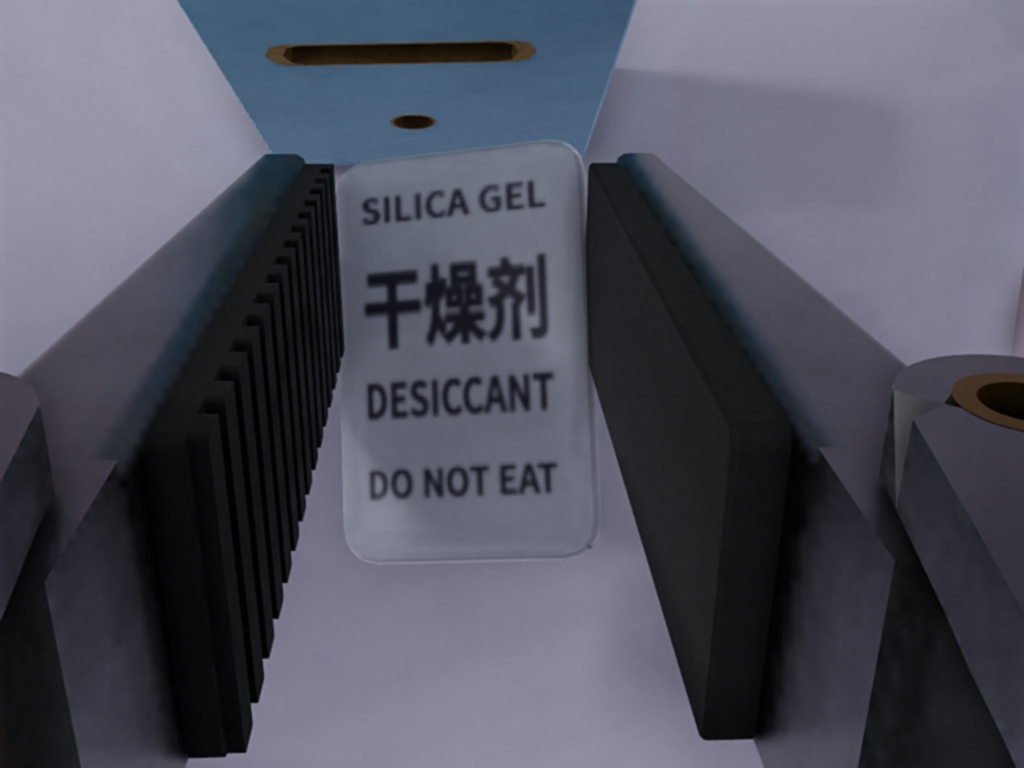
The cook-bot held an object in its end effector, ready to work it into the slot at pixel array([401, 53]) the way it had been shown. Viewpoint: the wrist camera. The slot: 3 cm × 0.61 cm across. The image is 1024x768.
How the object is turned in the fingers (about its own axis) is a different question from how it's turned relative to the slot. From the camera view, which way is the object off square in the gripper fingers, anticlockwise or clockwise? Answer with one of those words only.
anticlockwise
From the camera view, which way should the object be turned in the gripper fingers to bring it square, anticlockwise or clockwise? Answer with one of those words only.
clockwise
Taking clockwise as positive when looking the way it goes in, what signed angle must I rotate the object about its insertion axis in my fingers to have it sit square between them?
16.8°
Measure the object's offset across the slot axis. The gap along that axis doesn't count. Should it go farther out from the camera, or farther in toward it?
Farther out from the camera, 16 mm.
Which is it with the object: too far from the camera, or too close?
Too close to the camera, 16 mm.
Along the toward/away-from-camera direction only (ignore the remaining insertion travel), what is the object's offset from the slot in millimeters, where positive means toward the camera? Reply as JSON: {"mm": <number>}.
{"mm": 16}
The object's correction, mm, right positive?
-6 mm
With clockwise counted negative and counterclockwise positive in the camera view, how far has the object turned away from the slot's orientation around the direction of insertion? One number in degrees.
+15.9°
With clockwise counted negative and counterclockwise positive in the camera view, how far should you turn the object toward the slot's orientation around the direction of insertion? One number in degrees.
-15.9°
